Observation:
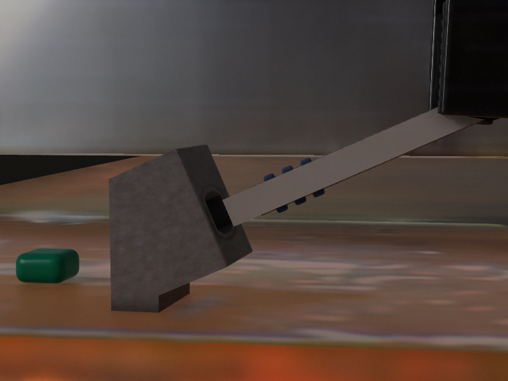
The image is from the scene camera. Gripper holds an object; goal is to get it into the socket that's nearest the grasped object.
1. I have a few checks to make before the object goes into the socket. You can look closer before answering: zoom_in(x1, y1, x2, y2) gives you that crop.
zoom_in(190, 110, 410, 330)
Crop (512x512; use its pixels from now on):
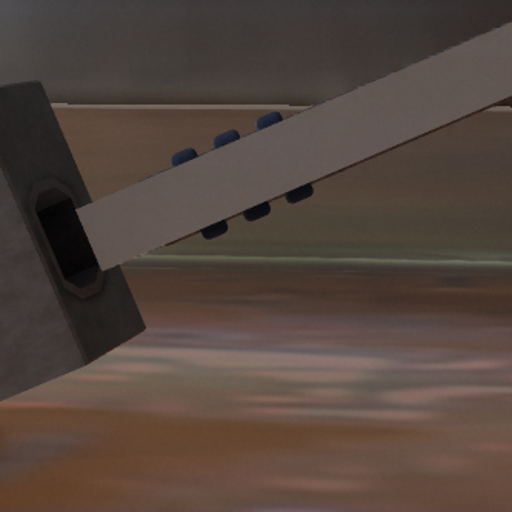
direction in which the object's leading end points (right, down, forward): [-0.92, 0.39, 0.00]
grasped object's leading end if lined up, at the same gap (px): [86, 229]
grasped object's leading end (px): [90, 240]
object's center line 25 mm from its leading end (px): [241, 176]
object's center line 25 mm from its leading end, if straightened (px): [238, 177]
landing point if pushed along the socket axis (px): [71, 249]
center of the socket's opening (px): [67, 237]
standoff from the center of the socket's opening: 3.3 mm
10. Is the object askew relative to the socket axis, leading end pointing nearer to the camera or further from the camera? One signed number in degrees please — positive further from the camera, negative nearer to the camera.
-14
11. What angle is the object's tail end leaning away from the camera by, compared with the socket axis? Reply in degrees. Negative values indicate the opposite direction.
14
